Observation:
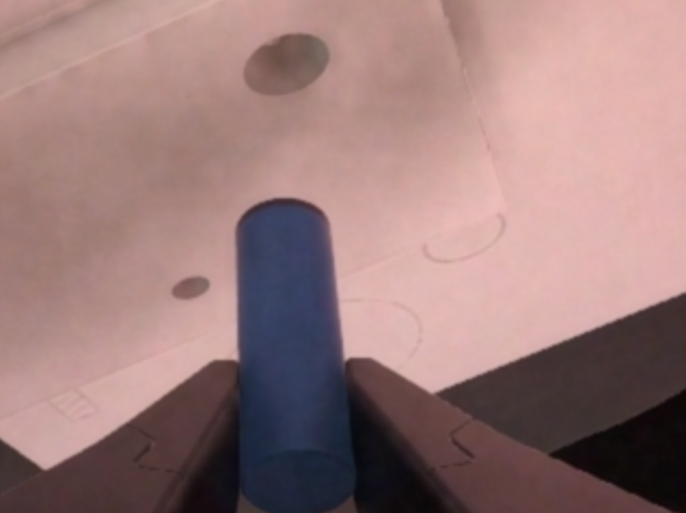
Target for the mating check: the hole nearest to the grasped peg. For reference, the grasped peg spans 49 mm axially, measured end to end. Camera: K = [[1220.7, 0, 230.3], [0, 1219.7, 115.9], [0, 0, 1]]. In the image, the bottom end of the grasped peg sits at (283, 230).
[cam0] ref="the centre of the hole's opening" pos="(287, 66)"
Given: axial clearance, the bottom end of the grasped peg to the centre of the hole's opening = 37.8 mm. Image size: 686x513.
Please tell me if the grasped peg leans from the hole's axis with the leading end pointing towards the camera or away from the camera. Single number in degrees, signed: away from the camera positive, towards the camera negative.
+13
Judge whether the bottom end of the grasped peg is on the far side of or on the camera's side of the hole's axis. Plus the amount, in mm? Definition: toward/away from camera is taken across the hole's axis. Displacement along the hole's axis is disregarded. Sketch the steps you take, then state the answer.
Leading end at (283, 230), hole at (287, 66)
Gap along the axis ≈ 37.8 mm
Pushed straight in, it lands at (228, 69)
Its miss has a component of 17.3 px towards the camera
Scale that way ≈ 3.46 px/mm
Offset = 17.3 / 3.46 = 5.0 mm
=> Camera's side, 5.0 mm
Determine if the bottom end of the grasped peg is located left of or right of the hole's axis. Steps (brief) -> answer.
Leading end at (283, 230), hole at (287, 66)
Gap along the axis ≈ 37.8 mm
Pushed straight in, it lands at (228, 69)
Its miss has a component of 56.5 px left
Scale that way ≈ 5.31 px/mm
Offset = 56.5 / 5.31 = 10.6 mm
=> Left
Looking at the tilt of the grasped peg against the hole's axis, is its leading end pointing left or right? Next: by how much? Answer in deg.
Right, 10 degrees
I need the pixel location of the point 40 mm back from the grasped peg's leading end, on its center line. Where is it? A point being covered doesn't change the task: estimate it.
(296, 430)
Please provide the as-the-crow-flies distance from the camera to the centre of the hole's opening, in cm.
23.2 cm
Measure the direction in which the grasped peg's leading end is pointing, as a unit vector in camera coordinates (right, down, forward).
[-0.01, -0.64, 0.77]
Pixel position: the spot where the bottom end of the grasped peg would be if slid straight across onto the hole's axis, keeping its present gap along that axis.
(347, 224)
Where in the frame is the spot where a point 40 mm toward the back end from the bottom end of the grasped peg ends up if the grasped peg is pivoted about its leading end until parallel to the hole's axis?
(357, 446)
